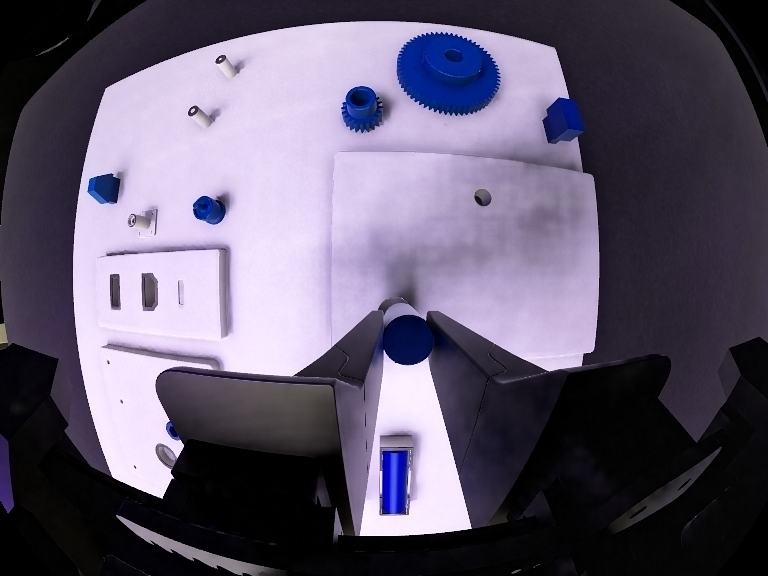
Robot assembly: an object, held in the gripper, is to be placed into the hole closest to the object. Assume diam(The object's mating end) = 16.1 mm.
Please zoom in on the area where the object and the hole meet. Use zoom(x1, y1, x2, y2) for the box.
zoom(370, 270, 470, 370)
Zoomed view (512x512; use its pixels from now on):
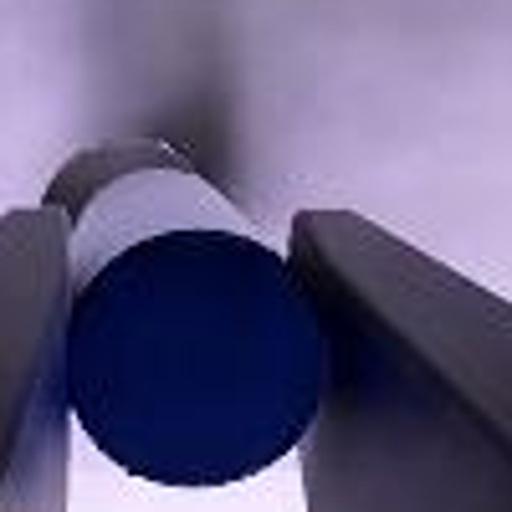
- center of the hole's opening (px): (128, 228)
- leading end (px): (158, 256)
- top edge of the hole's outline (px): (128, 137)
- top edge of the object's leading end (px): (158, 168)
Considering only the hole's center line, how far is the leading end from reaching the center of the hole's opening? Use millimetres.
Can't tell exactly when looking along the axis: probably 0 to 8 mm. A side view would help.
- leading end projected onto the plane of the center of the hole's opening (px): (156, 251)
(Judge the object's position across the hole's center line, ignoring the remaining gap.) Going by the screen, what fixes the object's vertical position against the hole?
Bring it higher
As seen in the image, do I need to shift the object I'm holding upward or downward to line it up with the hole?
upward
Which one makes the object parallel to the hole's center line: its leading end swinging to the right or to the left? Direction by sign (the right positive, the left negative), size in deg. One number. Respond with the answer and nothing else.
-1
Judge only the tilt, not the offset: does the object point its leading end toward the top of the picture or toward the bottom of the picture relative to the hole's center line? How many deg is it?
down, 1°
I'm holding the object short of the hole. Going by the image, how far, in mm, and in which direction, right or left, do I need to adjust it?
2.6 mm, left
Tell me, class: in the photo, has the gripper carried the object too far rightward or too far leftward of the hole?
It has carried it too far rightward.
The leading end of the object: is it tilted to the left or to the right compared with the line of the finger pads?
right
